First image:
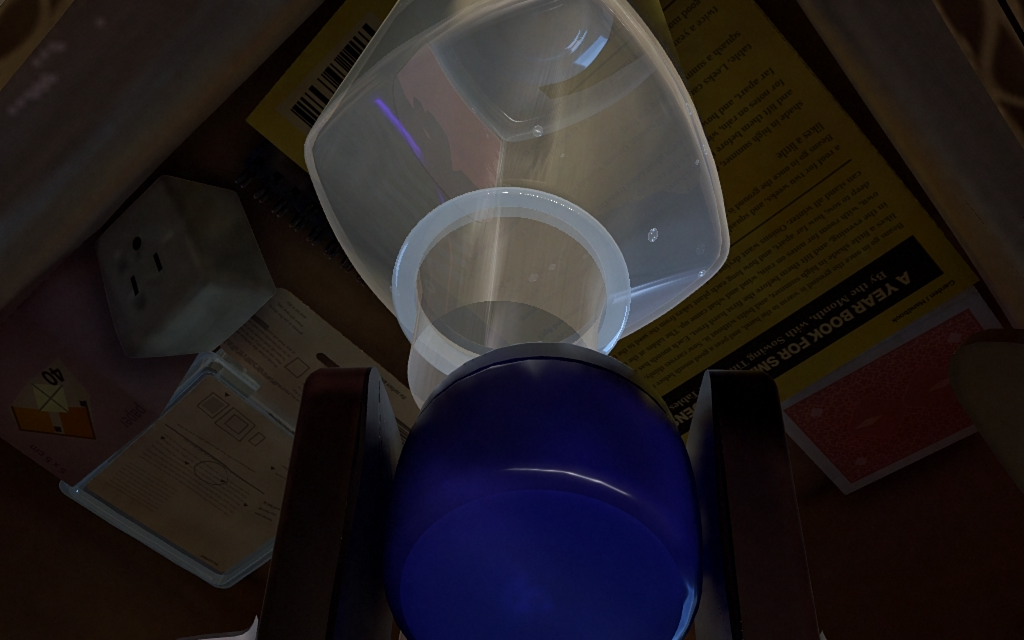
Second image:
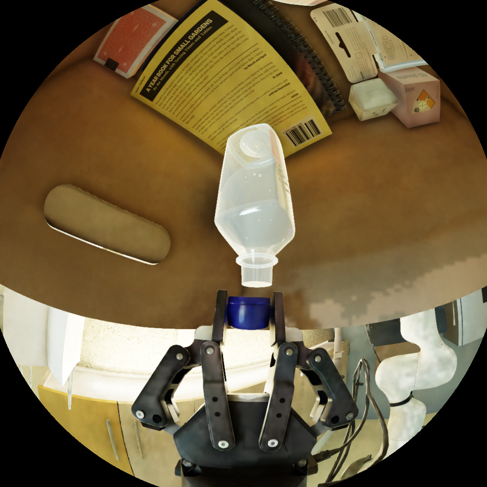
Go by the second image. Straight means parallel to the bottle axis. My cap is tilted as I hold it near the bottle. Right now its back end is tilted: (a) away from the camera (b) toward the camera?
a

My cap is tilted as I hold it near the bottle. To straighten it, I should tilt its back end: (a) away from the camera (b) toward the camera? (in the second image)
b

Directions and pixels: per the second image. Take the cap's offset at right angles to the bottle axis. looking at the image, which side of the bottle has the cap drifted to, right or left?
left

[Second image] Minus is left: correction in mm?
5 mm

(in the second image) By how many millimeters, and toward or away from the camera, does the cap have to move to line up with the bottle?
3 mm away from the camera.

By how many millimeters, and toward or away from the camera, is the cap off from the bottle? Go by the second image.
3 mm toward the camera.
